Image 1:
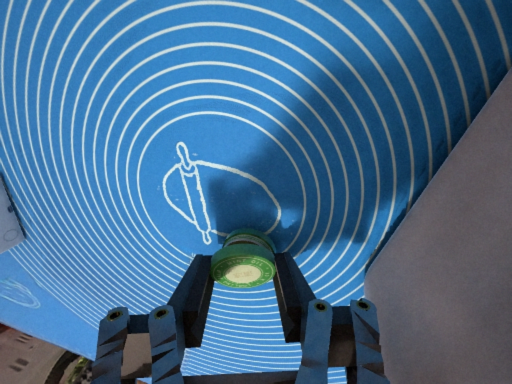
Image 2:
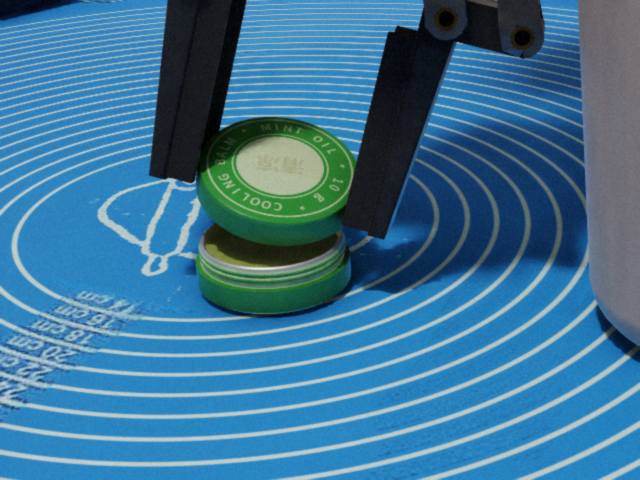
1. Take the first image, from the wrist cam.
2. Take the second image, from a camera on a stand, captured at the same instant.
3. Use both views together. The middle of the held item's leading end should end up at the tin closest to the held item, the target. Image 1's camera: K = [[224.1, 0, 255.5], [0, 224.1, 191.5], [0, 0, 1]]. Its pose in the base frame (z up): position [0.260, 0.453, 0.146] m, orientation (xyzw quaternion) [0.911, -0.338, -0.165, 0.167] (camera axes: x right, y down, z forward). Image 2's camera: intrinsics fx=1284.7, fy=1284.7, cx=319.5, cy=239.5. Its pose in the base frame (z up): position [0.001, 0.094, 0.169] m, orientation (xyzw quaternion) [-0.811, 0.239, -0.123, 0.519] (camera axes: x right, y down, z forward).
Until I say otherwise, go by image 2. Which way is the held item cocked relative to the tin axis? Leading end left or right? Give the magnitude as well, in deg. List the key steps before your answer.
Leading end at [277, 188]
10 mm back along its center line: [280, 162]
If it were straight, that would be at [275, 156]
The difference has a component of 5.0 px right
At about 3.57 px/mm, that's 5.0 / 3.57 = 1.4 mm
Its tail end leans asin(1.4 / 10) = 8° that way, so its leading end points left
Answer: Left, 8°

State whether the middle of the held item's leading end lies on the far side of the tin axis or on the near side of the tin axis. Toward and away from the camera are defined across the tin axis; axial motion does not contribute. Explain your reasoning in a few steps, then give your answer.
Image 2: leading end at [277, 188], tin at [271, 236]
Image 1: leading end at [243, 262], tin at [246, 261]
Let g be the gap along the axis, d the offset away from image 2's camera, and s the offset to the right in image 2
s ≈ 2.6 mm
In image 2 it looks 13.3 mm out along the axis: 0.9 g + 0.43 d = 13.3
In image 1 it looks 1.8 mm out along the axis: 0.69 g - 0.62 d - 0.37 s = 1.8
Solving: g = 11.0 mm, d = 7.8 mm
Answer: Far side

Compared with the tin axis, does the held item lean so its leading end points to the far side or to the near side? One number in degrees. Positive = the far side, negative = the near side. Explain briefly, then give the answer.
If it were straight, the held item would be seen about 67° from end-on
It's seen about 48° from end-on
Its tail end leans 67 - 48 = 19° to the near side, so its leading end points to the far side
Answer: 19
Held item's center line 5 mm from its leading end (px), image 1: [243, 269]
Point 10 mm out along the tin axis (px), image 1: [243, 270]
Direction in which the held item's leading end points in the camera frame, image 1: [-0.04, -0.66, 0.75]
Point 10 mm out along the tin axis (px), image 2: [269, 203]
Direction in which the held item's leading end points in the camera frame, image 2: [-0.12, 0.71, 0.69]
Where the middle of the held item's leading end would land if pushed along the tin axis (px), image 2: [279, 223]
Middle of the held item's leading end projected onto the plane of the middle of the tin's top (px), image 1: [246, 252]
